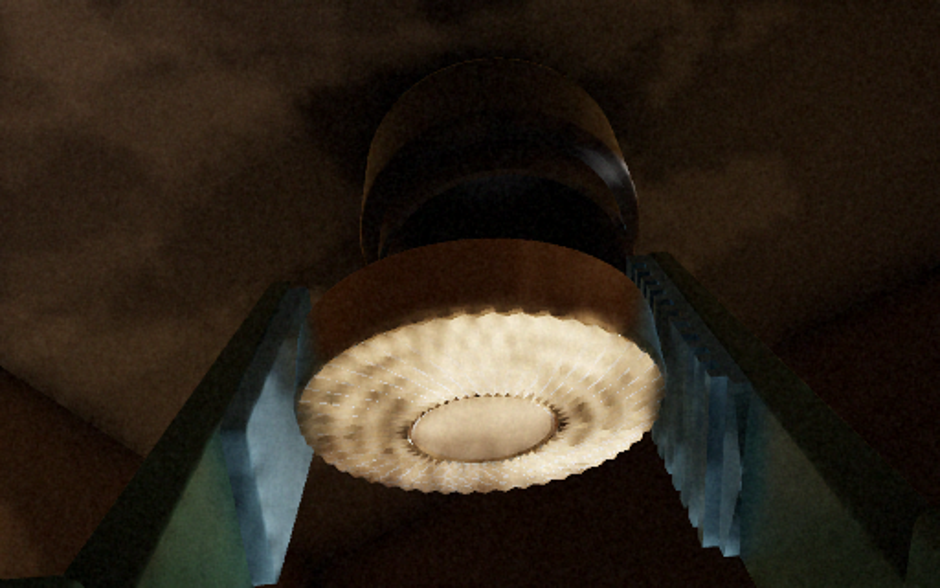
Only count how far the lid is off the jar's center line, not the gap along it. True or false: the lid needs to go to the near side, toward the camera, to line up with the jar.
False
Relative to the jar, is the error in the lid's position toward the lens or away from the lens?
Toward the lens
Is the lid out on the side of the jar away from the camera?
No
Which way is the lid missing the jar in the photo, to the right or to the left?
It's missing it to the left.
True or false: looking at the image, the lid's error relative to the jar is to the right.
False
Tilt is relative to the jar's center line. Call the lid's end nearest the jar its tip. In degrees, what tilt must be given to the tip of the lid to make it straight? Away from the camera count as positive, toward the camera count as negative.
+15°
